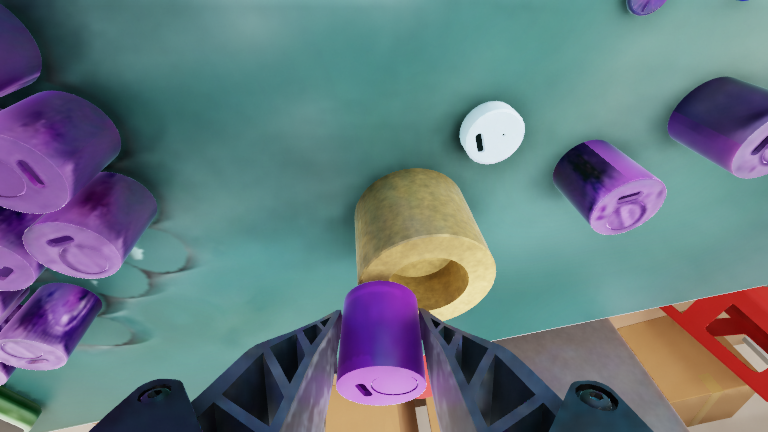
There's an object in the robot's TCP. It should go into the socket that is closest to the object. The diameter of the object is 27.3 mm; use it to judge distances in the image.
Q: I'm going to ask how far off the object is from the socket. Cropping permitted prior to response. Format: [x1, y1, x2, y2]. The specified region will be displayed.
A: [180, 102, 510, 432]
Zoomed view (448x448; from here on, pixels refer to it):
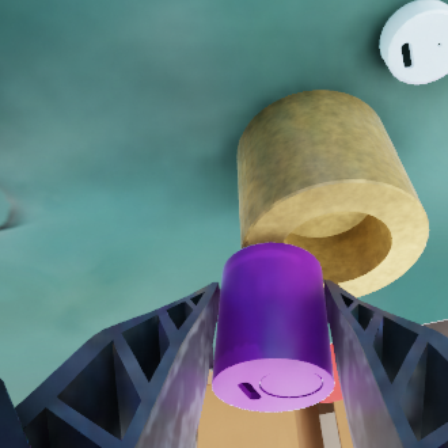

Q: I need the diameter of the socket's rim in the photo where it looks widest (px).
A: 114

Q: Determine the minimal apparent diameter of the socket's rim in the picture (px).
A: 70

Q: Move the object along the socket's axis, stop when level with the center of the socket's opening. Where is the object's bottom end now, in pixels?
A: (271, 265)

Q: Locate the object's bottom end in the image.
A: (272, 273)

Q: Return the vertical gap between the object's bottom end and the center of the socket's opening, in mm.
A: 2.8

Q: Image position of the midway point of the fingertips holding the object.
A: (272, 310)

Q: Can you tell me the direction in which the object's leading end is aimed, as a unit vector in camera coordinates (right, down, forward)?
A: [-0.02, -0.64, 0.77]

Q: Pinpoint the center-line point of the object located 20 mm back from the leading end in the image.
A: (272, 344)

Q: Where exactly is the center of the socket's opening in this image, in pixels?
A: (336, 250)

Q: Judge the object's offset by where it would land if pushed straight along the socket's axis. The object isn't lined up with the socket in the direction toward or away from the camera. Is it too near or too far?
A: Too far

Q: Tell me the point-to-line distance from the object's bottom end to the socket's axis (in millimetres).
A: 18.5
